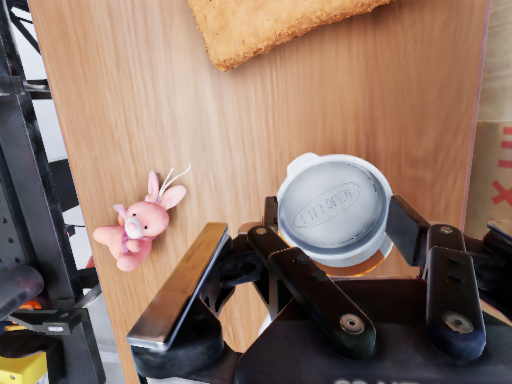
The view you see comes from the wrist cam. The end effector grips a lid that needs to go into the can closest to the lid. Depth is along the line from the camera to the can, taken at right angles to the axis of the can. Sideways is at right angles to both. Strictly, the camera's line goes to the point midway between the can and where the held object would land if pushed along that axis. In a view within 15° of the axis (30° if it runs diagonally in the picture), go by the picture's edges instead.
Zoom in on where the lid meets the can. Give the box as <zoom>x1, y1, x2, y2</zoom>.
<zoom>242, 60, 512, 330</zoom>
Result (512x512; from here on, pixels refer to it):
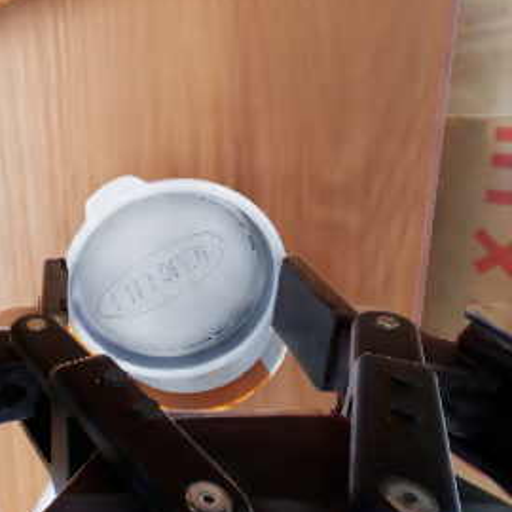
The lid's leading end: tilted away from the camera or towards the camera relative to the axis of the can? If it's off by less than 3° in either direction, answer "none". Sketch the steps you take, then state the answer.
If it were straight, the lid would be seen about 20° from end-on
It's seen about 27° from end-on
Its rear end leans 27 - 20 = 7° away from the camera, so its leading end points towards the camera
Answer: towards
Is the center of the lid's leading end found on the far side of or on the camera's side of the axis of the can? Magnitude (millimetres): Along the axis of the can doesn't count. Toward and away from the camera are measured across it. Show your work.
Leading end at [166, 274], can at [191, 330]
Gap along the axis ≈ 8.7 mm
Pushed straight in, it lands at [162, 266]
Its miss has a component of 70.6 px towards the camera
Scale that way ≈ 2.81 px/mm
Offset = 70.6 / 2.81 = 25.1 mm
Answer: camera's side, 25.1 mm
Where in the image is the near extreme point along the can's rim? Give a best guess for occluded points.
[156, 250]
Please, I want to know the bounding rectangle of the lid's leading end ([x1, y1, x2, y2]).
[70, 182, 265, 354]
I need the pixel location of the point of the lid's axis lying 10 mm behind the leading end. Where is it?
[172, 289]
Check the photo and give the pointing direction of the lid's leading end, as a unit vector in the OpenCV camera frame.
[0.06, -0.39, 0.92]
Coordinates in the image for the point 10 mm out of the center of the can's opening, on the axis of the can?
[197, 343]
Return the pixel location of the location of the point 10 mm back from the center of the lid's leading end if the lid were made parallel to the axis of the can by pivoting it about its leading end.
[170, 285]
